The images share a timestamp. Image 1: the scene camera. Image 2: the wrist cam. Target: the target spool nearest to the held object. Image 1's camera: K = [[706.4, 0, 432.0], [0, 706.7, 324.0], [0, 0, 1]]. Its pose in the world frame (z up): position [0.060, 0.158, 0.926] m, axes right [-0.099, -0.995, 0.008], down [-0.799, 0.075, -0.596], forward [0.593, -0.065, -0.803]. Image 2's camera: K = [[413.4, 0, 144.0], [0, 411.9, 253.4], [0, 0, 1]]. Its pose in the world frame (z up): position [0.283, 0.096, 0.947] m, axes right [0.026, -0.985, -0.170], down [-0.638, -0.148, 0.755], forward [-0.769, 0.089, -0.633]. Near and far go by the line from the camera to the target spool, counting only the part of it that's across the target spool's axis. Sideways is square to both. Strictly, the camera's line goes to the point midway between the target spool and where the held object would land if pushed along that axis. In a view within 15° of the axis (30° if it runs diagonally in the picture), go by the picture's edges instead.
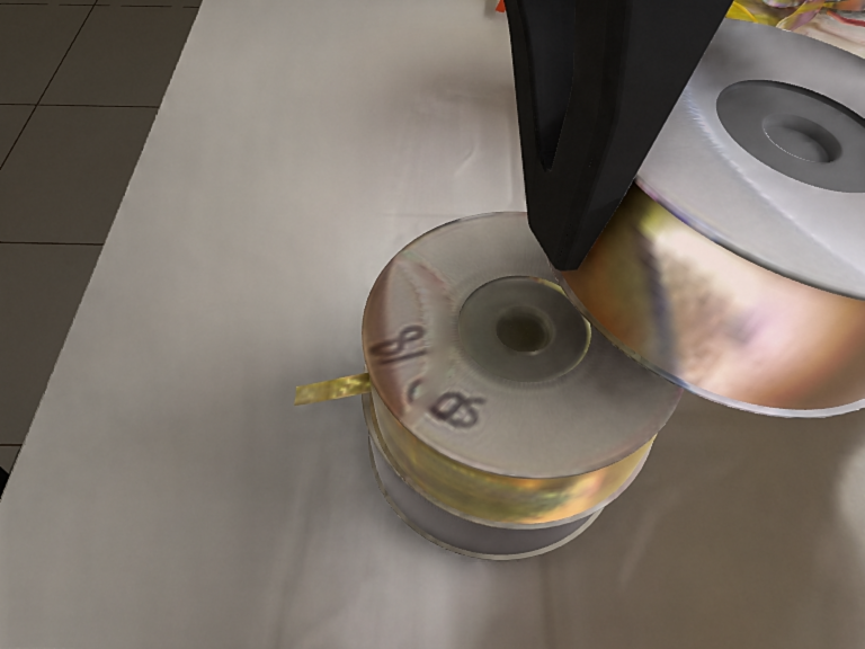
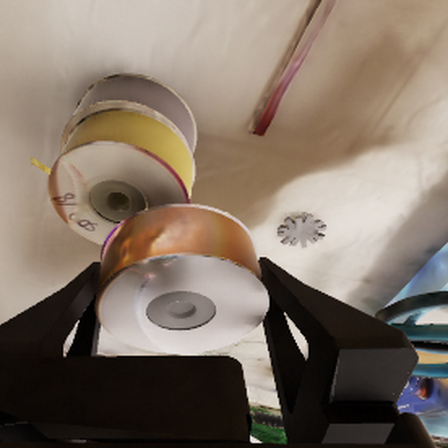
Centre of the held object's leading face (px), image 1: (723, 255)
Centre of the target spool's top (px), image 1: (524, 325)
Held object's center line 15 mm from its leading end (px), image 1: (766, 190)
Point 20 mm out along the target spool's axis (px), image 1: (536, 263)
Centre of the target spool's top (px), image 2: (118, 203)
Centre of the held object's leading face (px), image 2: (178, 262)
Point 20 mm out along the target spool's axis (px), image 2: (108, 233)
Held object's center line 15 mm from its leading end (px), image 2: (179, 289)
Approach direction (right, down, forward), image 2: [0.17, -0.76, 0.63]
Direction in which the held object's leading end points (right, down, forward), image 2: [0.01, -0.74, 0.67]
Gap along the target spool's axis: 26 mm
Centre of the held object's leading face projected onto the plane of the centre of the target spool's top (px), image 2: (184, 221)
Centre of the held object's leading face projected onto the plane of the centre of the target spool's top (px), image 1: (682, 337)

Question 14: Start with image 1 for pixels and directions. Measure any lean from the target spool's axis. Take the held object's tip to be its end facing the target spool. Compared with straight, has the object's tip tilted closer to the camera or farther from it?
Closer to the camera.

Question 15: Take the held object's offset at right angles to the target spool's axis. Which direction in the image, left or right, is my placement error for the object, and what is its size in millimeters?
Right, 31 mm

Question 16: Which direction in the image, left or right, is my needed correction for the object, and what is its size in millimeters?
Left, 31 mm

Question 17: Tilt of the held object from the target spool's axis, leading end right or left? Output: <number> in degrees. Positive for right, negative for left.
-7
